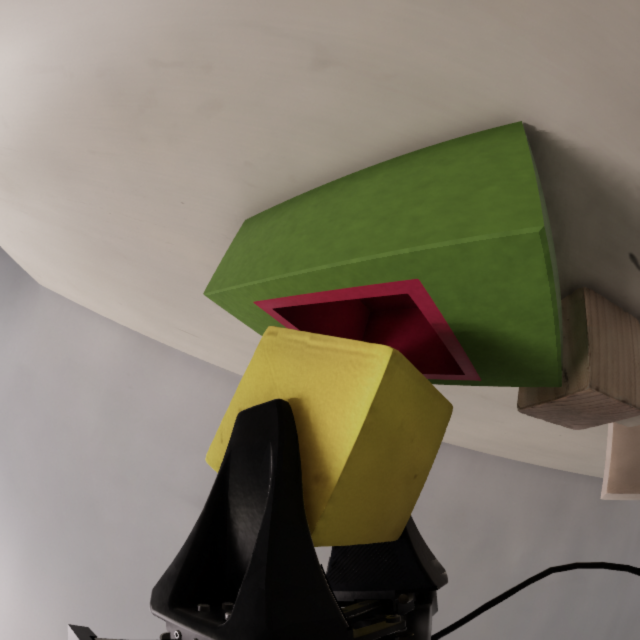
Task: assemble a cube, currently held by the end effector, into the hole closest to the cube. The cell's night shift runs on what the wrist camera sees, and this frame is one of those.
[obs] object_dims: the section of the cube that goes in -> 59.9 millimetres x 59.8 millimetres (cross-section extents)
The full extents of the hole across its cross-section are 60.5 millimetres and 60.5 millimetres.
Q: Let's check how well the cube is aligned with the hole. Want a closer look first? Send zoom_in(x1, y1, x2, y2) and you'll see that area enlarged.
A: zoom_in(180, 220, 510, 550)
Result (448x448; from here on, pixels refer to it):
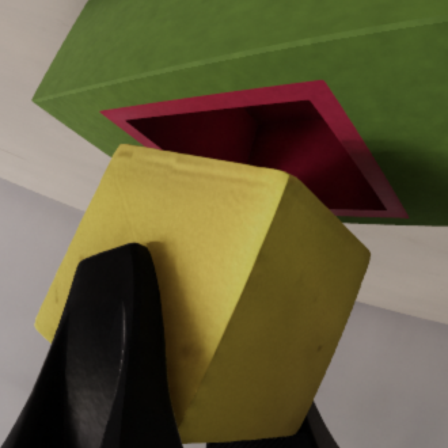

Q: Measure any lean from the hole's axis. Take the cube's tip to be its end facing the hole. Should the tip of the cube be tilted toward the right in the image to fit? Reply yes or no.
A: no

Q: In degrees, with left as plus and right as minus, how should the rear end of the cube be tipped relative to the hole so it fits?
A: -6°

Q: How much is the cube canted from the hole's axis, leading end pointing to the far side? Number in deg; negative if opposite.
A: -7

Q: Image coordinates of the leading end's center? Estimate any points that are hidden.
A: (250, 200)

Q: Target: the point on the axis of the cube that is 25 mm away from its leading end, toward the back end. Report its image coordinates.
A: (216, 280)

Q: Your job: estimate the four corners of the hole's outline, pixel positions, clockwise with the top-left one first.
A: (124, 120), (308, 98), (387, 210), (234, 204)

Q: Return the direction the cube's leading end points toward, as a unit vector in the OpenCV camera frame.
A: [0.40, -0.87, 0.28]

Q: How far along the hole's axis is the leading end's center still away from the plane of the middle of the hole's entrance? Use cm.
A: 1.00 cm

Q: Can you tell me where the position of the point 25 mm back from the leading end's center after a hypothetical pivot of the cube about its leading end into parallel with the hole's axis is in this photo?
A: (225, 282)

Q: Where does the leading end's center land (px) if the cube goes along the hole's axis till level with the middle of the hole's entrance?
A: (259, 170)

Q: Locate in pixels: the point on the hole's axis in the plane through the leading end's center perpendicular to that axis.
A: (252, 198)
